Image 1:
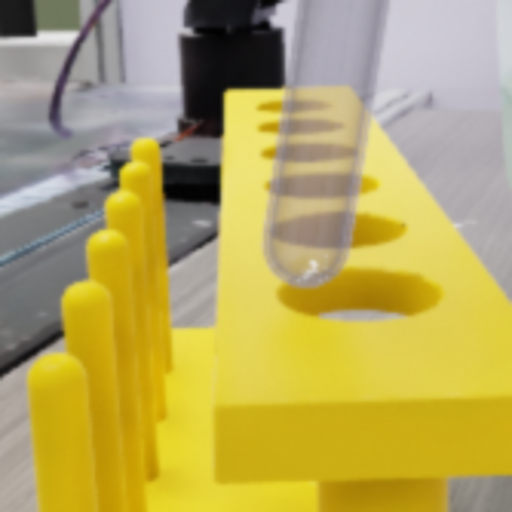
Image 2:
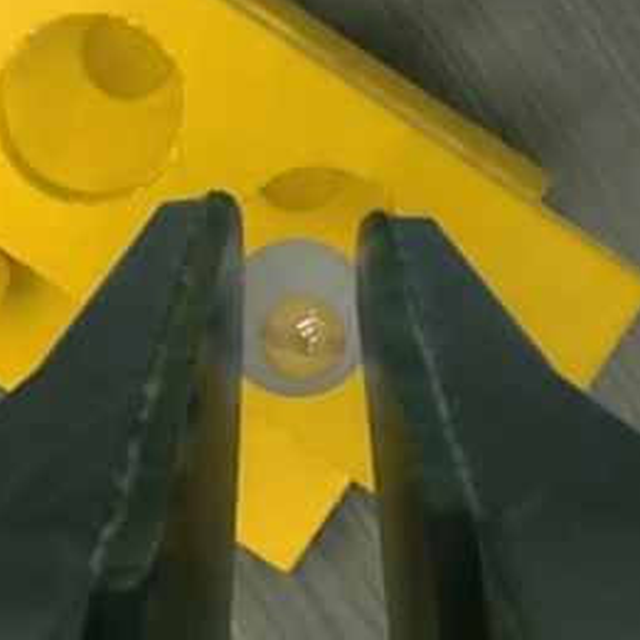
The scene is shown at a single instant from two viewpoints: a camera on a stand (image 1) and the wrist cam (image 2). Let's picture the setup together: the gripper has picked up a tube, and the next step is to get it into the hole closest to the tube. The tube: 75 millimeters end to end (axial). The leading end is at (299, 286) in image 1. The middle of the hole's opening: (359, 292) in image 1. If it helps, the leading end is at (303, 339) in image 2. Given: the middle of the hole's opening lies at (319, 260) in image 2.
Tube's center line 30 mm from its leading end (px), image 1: (334, 59)
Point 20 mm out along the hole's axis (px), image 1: (357, 146)
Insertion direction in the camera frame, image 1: [0.04, 0.97, 0.25]
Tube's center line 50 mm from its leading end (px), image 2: (299, 326)
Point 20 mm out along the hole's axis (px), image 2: (327, 297)
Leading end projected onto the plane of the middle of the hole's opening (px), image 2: (303, 334)
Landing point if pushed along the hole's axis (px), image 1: (299, 302)
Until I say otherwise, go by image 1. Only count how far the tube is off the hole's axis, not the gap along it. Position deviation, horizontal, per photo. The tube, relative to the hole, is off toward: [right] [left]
Left
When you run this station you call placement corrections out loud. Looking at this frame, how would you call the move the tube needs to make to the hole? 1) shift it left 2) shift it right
2
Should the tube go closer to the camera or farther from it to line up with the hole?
Farther
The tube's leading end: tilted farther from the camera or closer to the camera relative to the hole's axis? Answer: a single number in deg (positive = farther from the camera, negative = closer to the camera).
-11
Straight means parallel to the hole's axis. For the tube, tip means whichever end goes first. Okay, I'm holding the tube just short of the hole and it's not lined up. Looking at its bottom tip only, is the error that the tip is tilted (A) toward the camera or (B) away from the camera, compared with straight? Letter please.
A
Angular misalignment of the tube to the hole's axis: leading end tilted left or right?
Left
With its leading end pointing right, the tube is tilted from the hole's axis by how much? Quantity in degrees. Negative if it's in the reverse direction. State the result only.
-10
